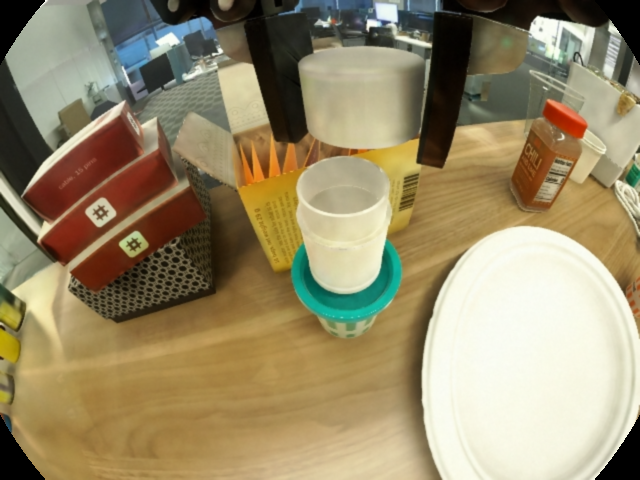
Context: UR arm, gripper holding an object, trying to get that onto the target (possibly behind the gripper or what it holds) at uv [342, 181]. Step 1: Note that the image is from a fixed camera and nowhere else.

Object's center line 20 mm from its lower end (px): (361, 53)
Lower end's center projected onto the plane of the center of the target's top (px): (363, 169)
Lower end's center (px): (363, 120)

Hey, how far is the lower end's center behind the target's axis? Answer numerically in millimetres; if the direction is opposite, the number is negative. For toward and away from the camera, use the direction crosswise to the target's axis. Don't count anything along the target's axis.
+6

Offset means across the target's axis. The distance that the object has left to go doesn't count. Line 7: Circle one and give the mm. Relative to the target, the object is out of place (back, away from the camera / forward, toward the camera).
Back, away from the camera, 6 mm
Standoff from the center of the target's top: 18 mm
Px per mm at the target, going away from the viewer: 2.0
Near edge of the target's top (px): (341, 216)
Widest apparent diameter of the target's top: 94 px
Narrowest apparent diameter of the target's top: 60 px

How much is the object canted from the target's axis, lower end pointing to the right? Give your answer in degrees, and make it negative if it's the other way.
+1

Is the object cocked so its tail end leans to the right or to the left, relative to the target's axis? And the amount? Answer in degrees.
Left, 1 degree

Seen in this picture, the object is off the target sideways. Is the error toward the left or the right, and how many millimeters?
Toward the right, 7 mm
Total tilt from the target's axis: 1 degree
